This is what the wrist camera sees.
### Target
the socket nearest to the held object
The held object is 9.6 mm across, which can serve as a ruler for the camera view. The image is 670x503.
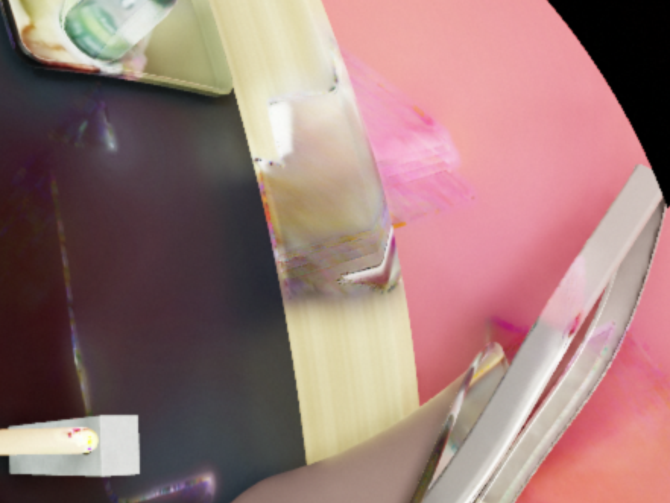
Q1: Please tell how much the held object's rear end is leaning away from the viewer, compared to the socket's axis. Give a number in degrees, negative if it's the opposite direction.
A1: 3
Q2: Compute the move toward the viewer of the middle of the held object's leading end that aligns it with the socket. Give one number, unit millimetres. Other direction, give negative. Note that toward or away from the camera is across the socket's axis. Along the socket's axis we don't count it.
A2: -8
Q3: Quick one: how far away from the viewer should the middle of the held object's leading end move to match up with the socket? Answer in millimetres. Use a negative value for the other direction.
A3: 8
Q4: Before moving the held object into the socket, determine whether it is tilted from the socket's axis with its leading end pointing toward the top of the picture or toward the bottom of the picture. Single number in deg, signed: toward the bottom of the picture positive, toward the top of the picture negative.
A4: 0
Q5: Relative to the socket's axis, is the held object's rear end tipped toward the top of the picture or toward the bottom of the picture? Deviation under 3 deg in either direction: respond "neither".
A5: neither
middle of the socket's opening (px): (85, 441)
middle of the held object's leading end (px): (96, 439)
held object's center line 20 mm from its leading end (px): (47, 441)
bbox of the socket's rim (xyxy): [78, 427, 93, 455]
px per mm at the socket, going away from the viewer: 1.4
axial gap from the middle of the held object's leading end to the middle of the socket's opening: 0 mm
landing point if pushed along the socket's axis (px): (96, 439)
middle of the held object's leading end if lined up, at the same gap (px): (85, 441)
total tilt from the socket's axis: 3 deg
